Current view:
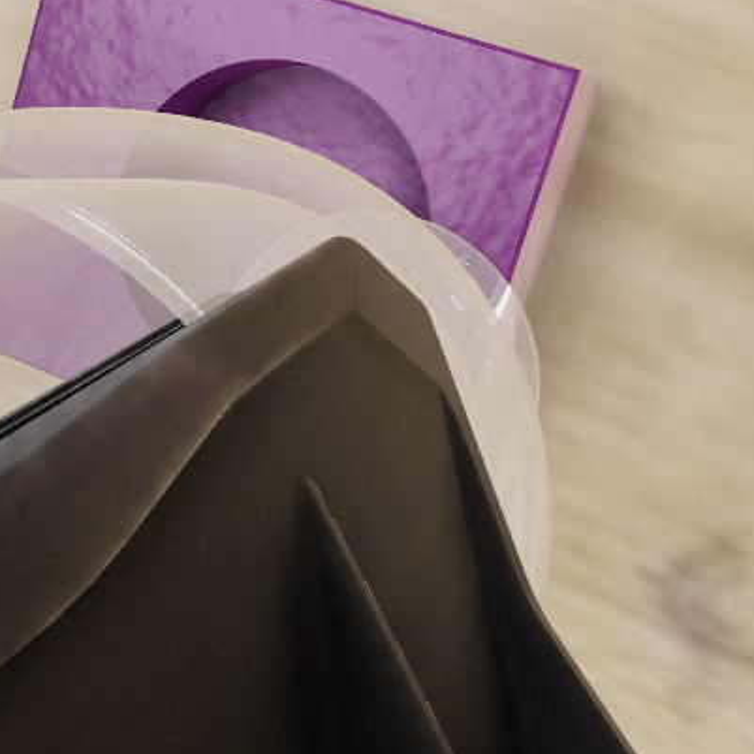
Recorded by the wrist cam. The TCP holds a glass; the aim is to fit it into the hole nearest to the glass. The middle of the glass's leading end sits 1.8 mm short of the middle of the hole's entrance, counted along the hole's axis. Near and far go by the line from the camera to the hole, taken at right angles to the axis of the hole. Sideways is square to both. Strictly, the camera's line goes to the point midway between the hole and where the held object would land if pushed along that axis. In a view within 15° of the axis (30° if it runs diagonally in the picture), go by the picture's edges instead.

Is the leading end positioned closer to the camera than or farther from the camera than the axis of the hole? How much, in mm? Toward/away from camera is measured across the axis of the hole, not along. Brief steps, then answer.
Leading end at (375, 374), hole at (266, 227)
Gap along the axis ≈ 1.8 mm
Pushed straight in, it lands at (377, 373)
Its miss has a component of 47.5 px closer to the camera
Scale that way ≈ 5.34 px/mm
Offset = 47.5 / 5.34 = 8.9 mm
=> Closer, 8.9 mm

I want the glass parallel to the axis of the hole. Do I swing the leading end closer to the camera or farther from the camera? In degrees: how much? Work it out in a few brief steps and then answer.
Leading end at (375, 374)
10 mm back along its center line: (358, 384)
If it were straight, that would be at (360, 385)
The difference has a component of 0.9 px farther from the camera
At about 5.69 px/mm, that's 0.9 / 5.69 = 0.2 mm
Its back end leans asin(0.2 / 10) = 1° that way, so its leading end points closer to the camera
=> Farther, 1°
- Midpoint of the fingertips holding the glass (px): (311, 302)
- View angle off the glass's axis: 19°
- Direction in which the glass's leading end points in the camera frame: [0.34, -0.05, 0.94]
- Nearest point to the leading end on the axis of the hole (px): (263, 227)
